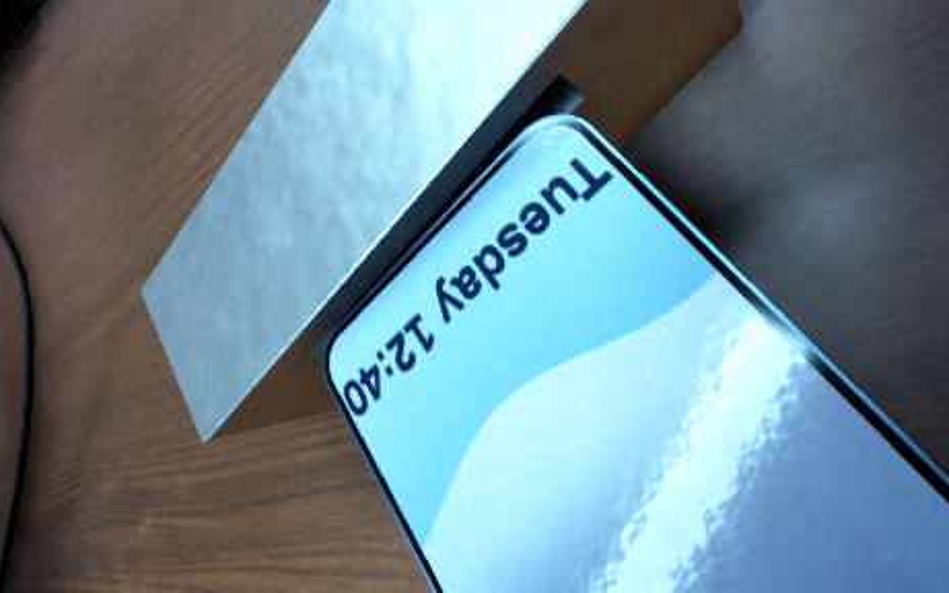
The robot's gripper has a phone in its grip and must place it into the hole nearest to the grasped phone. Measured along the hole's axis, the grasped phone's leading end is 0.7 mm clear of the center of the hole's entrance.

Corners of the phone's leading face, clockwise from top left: (541, 110), (556, 125), (346, 340), (321, 340)
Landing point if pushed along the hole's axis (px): (430, 236)
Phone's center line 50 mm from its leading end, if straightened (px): (583, 450)
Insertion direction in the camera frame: [-0.54, -0.74, 0.40]
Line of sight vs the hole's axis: 63 deg
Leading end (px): (432, 239)
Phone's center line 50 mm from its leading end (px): (582, 450)
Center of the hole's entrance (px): (434, 237)

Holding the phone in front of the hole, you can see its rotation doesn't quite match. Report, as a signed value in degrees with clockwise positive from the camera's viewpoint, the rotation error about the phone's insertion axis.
+5 degrees
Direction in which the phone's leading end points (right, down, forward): [-0.53, -0.73, 0.43]

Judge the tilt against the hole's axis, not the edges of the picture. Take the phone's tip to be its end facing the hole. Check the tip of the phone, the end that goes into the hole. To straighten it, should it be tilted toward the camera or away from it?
Toward the camera
